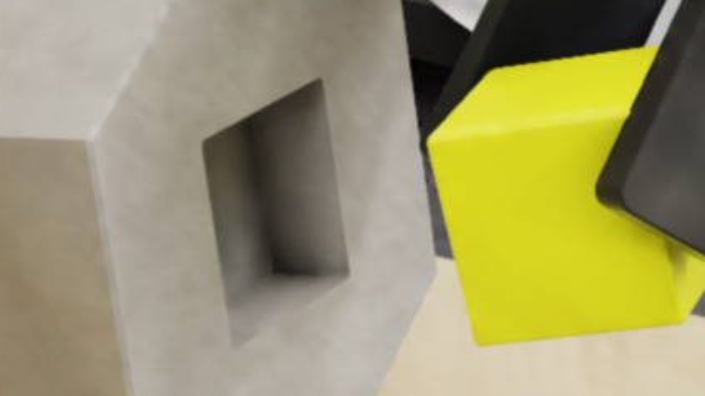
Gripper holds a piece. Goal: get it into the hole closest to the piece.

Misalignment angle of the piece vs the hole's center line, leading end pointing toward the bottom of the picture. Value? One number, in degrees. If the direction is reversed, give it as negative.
9

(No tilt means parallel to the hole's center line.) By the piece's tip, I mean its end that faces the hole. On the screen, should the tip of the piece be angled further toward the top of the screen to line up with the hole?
Yes

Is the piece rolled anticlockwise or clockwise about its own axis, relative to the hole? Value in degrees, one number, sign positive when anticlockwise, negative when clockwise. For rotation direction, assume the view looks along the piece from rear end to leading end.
2

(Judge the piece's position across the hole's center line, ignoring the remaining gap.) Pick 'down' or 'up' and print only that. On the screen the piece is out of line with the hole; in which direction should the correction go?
down

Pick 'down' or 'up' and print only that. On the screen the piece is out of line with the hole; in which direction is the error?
up

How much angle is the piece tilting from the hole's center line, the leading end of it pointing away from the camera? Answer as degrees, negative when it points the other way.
-10

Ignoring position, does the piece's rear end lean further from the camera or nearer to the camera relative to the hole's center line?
Further

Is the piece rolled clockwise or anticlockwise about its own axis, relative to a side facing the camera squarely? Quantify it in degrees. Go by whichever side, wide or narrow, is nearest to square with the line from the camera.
Anticlockwise, 17°
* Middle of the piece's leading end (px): (481, 206)
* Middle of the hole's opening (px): (278, 211)
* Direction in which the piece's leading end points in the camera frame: [-0.91, 0.11, 0.39]
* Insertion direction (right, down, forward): [-0.83, -0.05, 0.55]
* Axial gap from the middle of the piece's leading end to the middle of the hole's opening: 33 mm
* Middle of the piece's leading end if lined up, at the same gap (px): (482, 222)
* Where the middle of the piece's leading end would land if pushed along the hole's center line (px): (277, 196)
